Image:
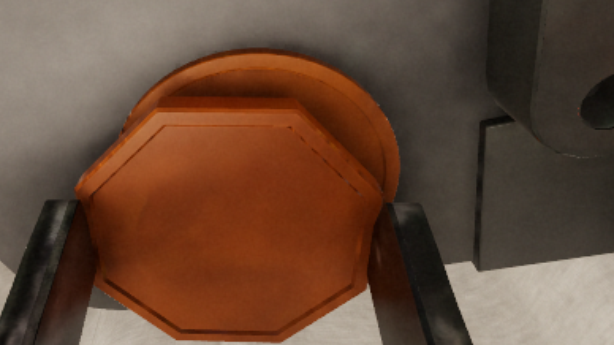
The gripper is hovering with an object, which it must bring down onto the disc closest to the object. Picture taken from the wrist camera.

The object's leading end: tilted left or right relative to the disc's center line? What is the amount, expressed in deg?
0°
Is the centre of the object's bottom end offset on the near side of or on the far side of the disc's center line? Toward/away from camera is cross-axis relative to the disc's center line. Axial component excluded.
Far side
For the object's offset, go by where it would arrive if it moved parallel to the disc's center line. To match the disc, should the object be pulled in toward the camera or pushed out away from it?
Pulled in
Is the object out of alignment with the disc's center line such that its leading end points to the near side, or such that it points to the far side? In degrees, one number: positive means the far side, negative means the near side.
5
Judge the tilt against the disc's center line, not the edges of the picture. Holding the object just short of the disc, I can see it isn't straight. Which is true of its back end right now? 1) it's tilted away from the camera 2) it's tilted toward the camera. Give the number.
2
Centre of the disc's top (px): (254, 187)
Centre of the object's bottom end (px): (227, 223)
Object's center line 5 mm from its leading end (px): (227, 237)
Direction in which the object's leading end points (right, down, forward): [0.03, -0.45, 0.89]
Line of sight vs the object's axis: 38°
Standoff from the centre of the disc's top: 5.7 mm
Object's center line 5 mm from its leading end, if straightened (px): (227, 239)
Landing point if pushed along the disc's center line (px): (228, 207)
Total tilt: 5°
